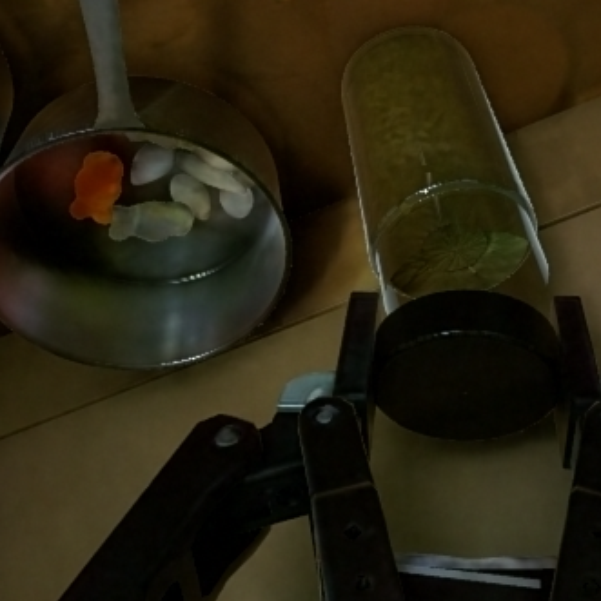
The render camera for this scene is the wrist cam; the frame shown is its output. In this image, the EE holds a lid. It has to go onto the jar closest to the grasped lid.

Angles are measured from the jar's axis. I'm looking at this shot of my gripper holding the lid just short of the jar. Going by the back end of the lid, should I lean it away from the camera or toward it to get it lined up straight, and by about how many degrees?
Away from the camera, 2°
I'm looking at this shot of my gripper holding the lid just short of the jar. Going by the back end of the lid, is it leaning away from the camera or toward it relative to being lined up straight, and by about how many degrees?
Toward the camera, 2°
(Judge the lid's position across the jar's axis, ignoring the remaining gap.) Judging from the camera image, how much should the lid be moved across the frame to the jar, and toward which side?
4.2 mm toward the right
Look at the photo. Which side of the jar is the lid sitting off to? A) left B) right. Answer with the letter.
A
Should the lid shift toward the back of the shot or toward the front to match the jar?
Toward the front
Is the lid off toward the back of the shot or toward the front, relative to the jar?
Toward the back
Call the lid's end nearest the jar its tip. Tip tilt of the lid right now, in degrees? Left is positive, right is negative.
-12°
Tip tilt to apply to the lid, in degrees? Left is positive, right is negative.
+12°
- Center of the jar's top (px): (456, 251)
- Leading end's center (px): (465, 348)
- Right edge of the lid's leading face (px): (557, 338)
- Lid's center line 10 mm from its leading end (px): (465, 383)
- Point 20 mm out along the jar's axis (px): (474, 314)
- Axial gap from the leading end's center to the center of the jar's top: 19.1 mm
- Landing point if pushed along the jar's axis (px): (449, 289)
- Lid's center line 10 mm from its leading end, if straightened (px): (474, 383)
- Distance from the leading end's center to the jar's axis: 14.2 mm
